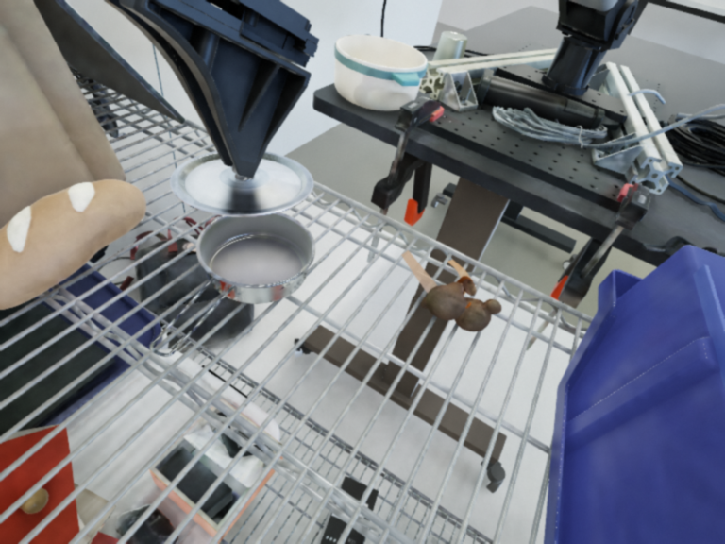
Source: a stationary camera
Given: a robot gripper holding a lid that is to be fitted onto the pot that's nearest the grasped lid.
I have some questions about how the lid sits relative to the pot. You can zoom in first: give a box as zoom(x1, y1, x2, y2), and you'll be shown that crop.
zoom(120, 80, 350, 310)
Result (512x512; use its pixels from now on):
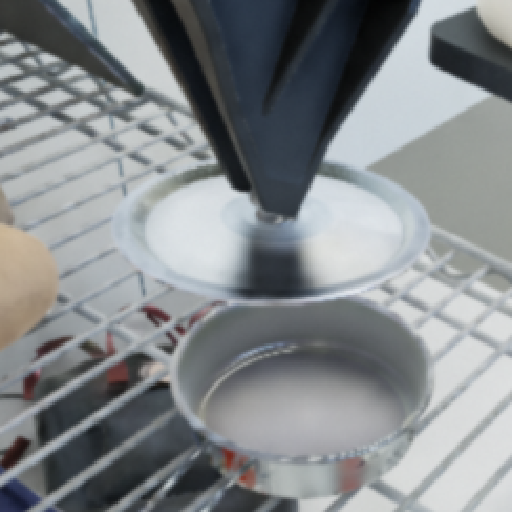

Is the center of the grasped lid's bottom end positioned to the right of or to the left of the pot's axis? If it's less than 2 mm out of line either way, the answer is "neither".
Left

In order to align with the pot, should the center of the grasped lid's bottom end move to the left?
No

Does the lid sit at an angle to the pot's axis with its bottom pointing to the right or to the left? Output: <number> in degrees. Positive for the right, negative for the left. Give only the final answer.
1

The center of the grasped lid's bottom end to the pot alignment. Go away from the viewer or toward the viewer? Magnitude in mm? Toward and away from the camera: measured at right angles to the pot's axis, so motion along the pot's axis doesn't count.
Away, 3 mm

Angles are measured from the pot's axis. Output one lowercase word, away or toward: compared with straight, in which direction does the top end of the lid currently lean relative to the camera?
away

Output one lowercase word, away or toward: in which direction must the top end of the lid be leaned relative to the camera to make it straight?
toward

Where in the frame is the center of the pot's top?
(306, 364)

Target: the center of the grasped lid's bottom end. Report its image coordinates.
(278, 228)

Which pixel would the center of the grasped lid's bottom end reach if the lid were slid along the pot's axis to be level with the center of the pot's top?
(285, 371)
